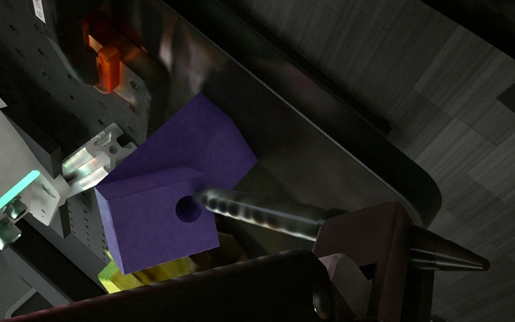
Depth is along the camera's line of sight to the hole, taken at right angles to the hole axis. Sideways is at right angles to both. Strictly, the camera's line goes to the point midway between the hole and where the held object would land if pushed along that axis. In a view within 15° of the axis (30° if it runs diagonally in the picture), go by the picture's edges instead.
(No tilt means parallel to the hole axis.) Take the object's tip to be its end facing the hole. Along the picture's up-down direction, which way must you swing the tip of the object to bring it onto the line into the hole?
Upward
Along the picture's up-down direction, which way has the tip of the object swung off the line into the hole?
Downward
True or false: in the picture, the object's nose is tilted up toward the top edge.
False
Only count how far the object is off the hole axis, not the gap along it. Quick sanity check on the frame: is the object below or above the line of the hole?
Above
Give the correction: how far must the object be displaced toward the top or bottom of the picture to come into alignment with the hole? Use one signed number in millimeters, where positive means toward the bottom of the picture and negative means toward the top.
+7.0 mm
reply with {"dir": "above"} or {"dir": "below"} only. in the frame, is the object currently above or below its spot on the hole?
{"dir": "above"}
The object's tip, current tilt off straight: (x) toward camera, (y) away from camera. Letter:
x
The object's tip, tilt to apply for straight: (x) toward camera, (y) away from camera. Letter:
y
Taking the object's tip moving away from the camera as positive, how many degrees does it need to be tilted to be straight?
3°
